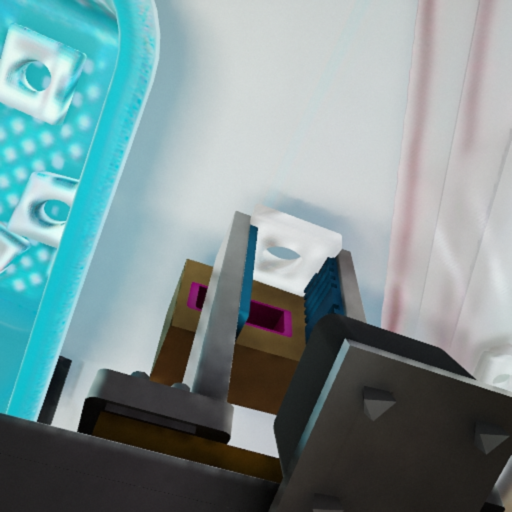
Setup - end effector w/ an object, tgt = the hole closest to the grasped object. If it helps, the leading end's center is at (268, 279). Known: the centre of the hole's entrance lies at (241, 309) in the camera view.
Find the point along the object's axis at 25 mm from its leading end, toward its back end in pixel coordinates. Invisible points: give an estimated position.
(294, 234)
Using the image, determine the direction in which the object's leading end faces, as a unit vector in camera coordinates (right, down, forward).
[-0.34, 0.67, 0.66]
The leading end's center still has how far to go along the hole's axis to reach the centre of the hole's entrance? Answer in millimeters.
18.0 mm
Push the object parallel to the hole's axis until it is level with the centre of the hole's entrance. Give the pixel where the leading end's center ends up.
(252, 310)
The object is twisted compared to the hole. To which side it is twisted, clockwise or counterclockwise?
Clockwise
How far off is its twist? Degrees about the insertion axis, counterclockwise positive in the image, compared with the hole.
-3
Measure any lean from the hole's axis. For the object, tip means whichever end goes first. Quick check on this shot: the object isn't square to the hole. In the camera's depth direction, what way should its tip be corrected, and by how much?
Toward the camera, 6°
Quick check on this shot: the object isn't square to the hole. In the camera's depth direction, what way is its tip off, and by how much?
Away from the camera, 6°
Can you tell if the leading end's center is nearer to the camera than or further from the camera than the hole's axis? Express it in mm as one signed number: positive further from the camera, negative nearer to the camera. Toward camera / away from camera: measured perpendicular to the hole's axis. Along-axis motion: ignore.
2.5
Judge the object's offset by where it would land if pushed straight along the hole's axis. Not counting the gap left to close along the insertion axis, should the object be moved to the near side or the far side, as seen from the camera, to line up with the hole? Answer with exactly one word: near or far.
near
